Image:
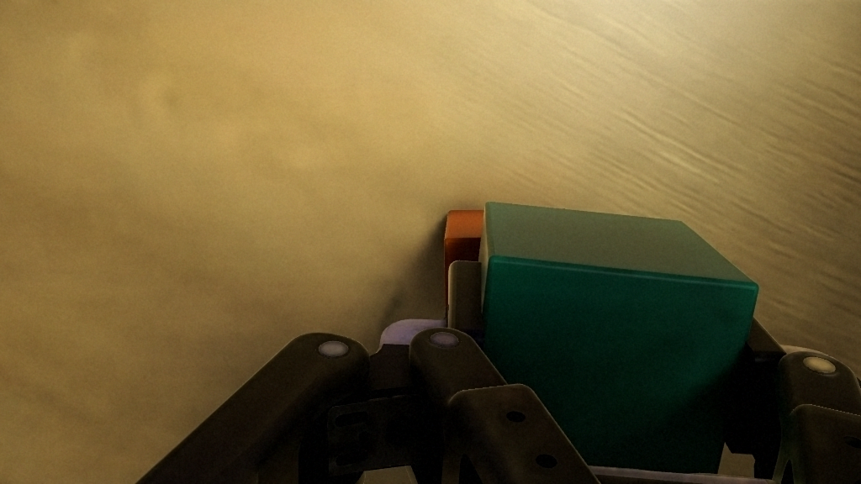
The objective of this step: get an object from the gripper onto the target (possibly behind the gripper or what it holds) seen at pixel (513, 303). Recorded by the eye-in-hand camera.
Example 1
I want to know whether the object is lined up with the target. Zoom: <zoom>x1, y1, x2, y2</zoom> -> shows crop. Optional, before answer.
<zoom>420, 60, 790, 430</zoom>
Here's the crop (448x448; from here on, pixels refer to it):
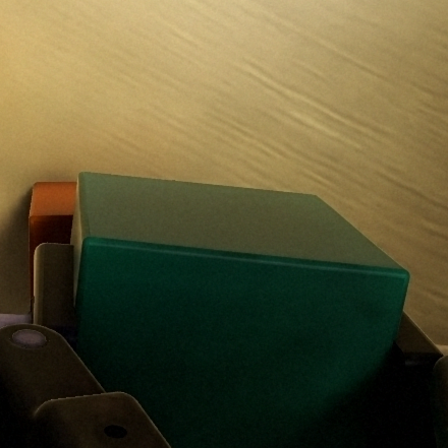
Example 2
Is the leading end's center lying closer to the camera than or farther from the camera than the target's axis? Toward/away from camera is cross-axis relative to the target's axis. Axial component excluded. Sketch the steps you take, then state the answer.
Leading end at (181, 295), target at (112, 295)
Gap along the axis ≈ 14.4 mm
Pushed straight on, it lands at (173, 275)
Its miss has a component of 4.5 px closer to the camera
Scale that way ≈ 4.08 px/mm
Offset = 4.5 / 4.08 = 1.1 mm
=> closer
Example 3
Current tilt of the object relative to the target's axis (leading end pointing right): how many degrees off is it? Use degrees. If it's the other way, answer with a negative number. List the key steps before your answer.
Leading end at (181, 295)
50 mm back along its center line: (223, 402)
If it were straight, that would be at (221, 398)
The difference has a component of 1.4 px right
At about 6.41 px/mm, that's 1.4 / 6.41 = 0.2 mm
Its rear end leans asin(0.2 / 50) = 0° that way
=> 0
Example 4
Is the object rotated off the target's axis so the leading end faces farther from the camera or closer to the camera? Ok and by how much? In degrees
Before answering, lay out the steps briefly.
Leading end at (181, 295)
50 mm back along its center line: (223, 402)
If it were straight, that would be at (221, 398)
The difference has a component of 4.8 px farther from the camera
At about 5.78 px/mm, that's 4.8 / 5.78 = 0.8 mm
Its rear end leans asin(0.8 / 50) = 1° that way, so its leading end points closer to the camera
=> 1 deg closer
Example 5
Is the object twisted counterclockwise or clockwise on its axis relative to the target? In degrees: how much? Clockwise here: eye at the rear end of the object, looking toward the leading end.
7 deg clockwise
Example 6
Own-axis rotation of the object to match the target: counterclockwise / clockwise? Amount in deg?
7 deg counterclockwise
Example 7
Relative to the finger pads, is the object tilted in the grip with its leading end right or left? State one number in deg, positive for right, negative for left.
+1
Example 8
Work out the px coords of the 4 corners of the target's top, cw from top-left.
(27, 215), (199, 213), (195, 372), (30, 372)
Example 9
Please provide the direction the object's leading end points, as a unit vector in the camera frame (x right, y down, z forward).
[0.05, -0.26, 0.97]
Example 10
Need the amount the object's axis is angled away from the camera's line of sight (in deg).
21
